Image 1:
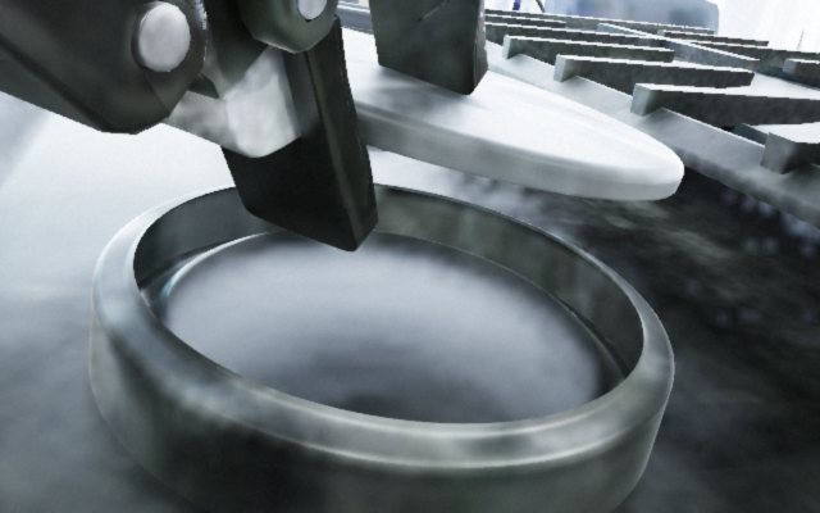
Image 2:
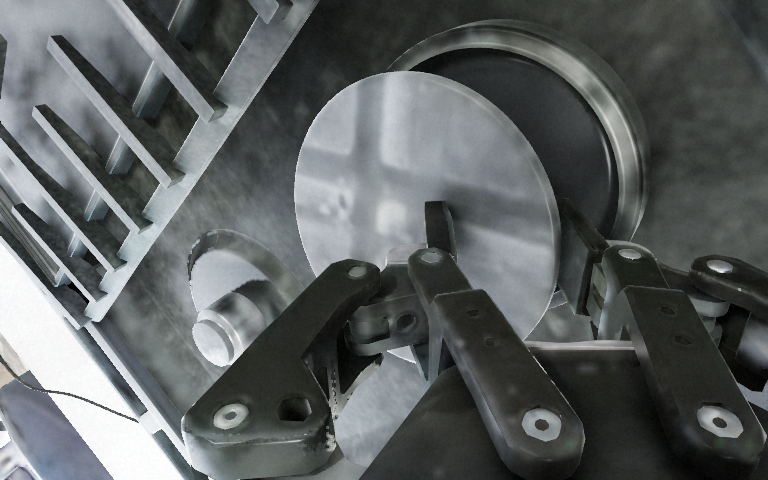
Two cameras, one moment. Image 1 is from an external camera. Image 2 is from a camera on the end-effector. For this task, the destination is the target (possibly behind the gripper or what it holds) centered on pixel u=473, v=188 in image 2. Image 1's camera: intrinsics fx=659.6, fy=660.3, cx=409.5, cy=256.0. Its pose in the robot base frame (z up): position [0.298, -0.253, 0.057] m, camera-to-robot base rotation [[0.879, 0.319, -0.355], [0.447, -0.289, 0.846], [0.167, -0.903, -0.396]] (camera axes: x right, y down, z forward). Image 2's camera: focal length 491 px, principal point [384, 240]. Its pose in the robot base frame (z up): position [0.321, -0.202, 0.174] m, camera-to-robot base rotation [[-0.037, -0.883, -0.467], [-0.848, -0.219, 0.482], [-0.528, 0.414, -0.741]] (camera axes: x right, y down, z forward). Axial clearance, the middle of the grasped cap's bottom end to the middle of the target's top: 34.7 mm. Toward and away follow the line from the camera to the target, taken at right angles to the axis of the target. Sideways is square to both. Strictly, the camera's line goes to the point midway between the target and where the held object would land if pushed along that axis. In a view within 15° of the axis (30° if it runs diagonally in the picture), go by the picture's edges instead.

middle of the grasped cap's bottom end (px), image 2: [411, 228]
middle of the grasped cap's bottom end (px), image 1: [421, 101]
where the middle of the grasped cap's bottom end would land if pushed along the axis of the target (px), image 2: [450, 196]

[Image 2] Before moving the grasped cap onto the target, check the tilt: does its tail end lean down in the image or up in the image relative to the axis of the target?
up

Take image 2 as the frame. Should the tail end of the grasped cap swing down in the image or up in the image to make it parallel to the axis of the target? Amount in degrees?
down, 6.4°
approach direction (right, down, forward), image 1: [-0.17, 0.90, 0.40]
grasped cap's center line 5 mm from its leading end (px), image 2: [403, 232]
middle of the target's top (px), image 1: [394, 266]
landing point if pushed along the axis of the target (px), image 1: [395, 246]

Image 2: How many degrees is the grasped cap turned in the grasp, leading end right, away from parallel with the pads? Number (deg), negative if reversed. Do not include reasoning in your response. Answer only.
+35.0

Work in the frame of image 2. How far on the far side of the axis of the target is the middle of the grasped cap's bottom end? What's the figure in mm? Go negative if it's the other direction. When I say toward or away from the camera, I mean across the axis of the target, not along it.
+11

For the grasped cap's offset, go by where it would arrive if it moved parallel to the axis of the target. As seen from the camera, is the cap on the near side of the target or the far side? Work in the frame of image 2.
far
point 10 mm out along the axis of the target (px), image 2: [463, 197]
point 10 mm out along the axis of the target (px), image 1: [402, 224]
